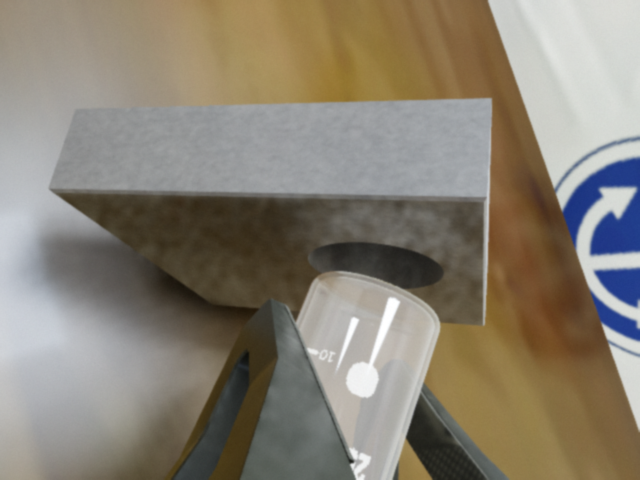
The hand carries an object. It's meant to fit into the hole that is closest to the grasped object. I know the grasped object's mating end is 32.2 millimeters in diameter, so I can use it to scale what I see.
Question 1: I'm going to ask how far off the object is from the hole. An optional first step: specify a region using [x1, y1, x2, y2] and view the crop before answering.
[240, 190, 510, 460]
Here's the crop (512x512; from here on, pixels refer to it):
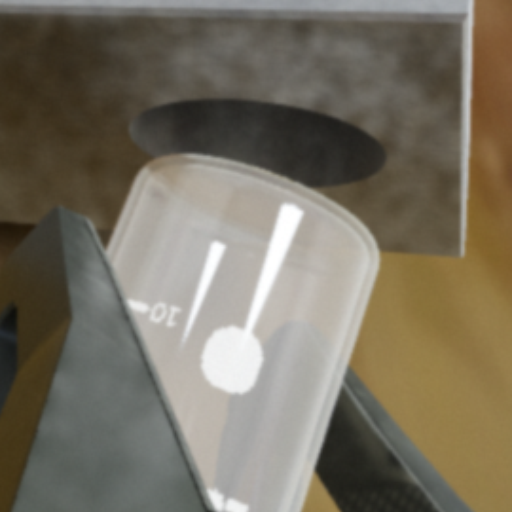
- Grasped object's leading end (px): (262, 201)
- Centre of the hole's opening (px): (255, 147)
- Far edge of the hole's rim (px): (252, 185)
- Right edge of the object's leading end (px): (379, 242)
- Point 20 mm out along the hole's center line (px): (238, 298)
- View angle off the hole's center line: 71°
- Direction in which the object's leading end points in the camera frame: [0.36, -0.88, 0.32]
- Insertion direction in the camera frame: [0.14, -0.92, 0.36]
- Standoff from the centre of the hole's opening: 7.8 mm
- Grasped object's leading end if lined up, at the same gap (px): (249, 204)
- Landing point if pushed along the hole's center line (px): (269, 143)
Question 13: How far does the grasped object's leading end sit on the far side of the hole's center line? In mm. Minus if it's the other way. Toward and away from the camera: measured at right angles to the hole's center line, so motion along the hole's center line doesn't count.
-2.3
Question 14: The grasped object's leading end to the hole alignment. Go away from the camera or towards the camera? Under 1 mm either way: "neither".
Away
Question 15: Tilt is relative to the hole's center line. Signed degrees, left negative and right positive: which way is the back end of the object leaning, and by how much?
-13°
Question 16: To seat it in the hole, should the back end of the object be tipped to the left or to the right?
right
